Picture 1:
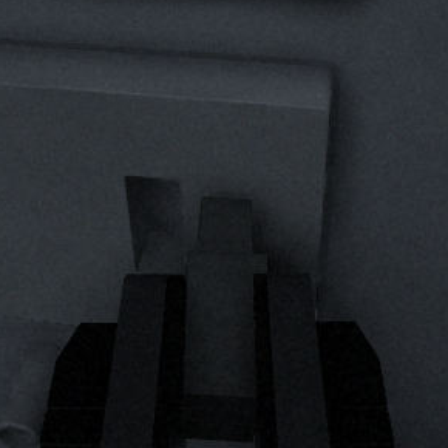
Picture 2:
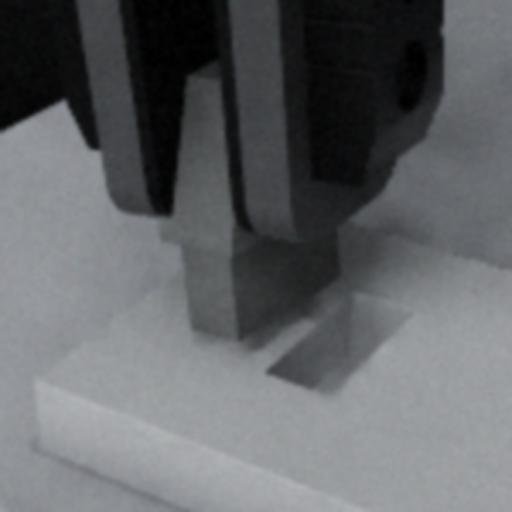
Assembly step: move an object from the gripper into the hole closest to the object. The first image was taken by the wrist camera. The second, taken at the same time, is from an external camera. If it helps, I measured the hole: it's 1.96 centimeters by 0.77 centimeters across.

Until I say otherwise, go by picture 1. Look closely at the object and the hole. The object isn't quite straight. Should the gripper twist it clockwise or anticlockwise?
anticlockwise
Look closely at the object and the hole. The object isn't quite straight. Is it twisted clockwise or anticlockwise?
clockwise
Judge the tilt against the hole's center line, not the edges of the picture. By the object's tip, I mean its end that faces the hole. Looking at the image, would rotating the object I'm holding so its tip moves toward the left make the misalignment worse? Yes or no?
Yes
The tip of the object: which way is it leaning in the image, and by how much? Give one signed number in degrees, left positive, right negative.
8°
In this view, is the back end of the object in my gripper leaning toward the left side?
No
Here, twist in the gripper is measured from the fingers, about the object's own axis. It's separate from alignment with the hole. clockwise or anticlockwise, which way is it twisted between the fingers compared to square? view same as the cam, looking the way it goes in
clockwise
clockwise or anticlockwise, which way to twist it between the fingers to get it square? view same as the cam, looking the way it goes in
anticlockwise
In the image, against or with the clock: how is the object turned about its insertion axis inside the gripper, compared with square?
with the clock
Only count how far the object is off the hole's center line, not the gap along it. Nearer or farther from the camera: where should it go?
farther
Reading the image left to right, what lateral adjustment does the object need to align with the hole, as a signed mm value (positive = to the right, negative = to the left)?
-9 mm
